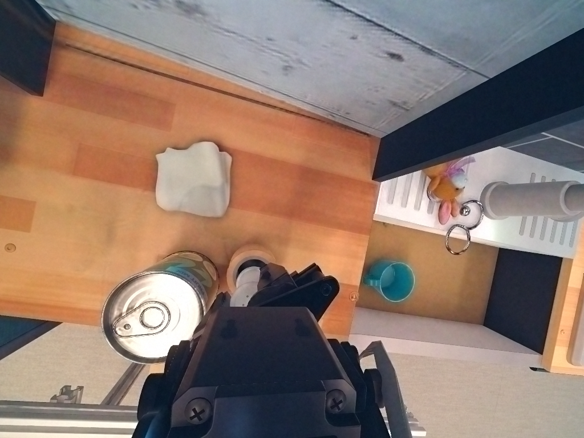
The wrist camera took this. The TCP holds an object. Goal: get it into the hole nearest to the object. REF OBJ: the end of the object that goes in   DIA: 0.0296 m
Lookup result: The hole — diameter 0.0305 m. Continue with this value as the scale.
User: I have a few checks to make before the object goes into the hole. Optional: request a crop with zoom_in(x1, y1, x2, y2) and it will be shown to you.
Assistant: zoom_in(210, 230, 310, 330)
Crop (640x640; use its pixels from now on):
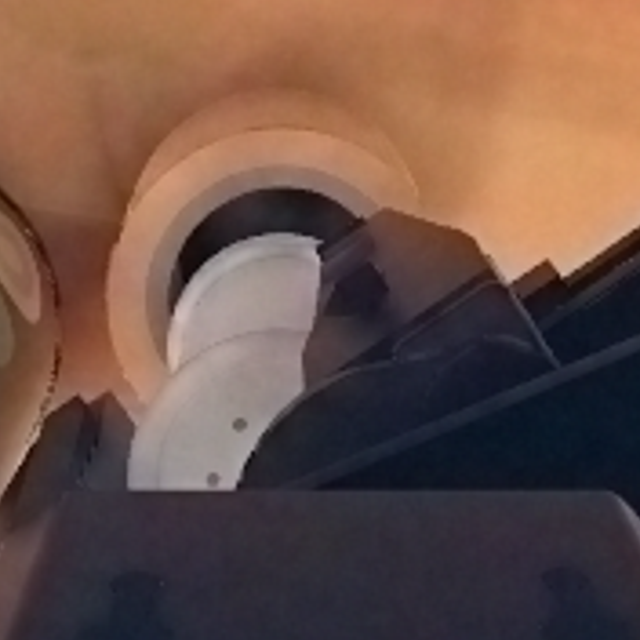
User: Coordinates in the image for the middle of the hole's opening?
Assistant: (278,293)
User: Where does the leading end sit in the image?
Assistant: (277,337)
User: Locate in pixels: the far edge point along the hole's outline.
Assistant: (283,399)
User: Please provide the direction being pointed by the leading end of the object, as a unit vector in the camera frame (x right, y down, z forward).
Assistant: [-0.16, -0.01, 0.99]
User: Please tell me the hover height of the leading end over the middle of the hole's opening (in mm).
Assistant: 2.4 mm
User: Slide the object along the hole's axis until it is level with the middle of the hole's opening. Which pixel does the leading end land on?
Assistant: (277,332)
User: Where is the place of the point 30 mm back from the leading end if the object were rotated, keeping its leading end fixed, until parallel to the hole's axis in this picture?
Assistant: (280,416)
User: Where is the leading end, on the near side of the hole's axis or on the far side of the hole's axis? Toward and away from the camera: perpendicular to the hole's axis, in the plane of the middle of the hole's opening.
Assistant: Far side
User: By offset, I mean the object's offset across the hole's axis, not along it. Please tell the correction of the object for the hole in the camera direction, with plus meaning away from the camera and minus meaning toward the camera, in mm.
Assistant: -5.5 mm
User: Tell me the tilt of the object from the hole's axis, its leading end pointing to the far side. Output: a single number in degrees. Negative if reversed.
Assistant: 1.9
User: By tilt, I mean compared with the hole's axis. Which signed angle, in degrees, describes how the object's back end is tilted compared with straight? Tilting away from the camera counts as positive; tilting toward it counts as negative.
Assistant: -1.9°
